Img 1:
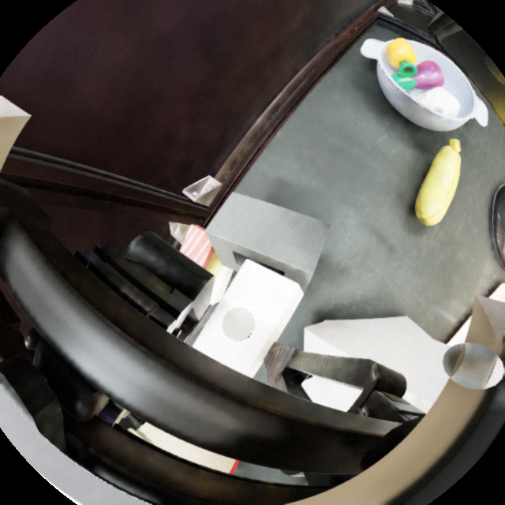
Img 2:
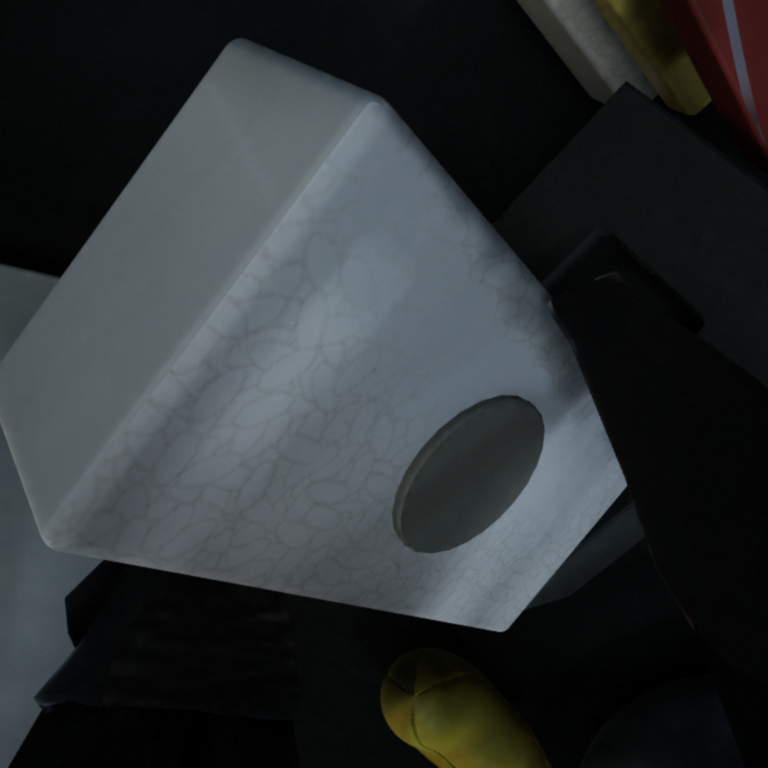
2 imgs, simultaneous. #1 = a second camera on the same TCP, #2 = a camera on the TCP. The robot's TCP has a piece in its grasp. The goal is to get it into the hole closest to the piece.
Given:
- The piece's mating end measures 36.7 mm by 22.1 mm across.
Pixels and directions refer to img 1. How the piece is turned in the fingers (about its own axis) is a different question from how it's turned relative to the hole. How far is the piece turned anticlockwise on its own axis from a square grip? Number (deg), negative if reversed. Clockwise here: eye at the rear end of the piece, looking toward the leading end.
34

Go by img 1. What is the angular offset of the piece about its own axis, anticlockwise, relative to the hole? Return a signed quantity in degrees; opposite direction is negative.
13

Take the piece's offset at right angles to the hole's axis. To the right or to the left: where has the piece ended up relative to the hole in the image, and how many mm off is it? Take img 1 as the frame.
To the right, 12.4 mm

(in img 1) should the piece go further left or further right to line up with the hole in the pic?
further left

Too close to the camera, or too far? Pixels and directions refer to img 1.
Too close.

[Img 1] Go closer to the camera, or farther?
Farther.

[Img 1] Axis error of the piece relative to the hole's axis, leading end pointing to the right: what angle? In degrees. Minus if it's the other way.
4

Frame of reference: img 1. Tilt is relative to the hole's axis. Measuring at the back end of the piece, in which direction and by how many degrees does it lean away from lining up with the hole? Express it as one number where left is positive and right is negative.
+4°

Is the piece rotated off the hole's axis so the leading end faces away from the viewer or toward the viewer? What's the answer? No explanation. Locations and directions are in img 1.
toward
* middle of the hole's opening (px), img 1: (258, 268)
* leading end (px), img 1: (276, 275)
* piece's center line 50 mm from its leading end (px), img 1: (233, 346)
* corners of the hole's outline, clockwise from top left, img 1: (231, 250), (284, 272), (282, 284), (237, 265)
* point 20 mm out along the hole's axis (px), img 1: (245, 293)
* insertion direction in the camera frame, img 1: [0.44, -0.81, 0.39]
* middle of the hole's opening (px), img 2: (559, 356)
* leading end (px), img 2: (532, 490)
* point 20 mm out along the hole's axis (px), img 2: (509, 330)
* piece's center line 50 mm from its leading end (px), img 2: (324, 367)
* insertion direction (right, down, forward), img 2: [0.55, 0.15, 0.82]
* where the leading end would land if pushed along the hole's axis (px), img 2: (546, 491)
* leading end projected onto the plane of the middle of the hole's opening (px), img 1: (279, 268)

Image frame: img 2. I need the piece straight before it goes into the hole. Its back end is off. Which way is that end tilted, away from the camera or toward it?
Away from the camera.

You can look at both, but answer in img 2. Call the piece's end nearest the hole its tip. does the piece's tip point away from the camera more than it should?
no
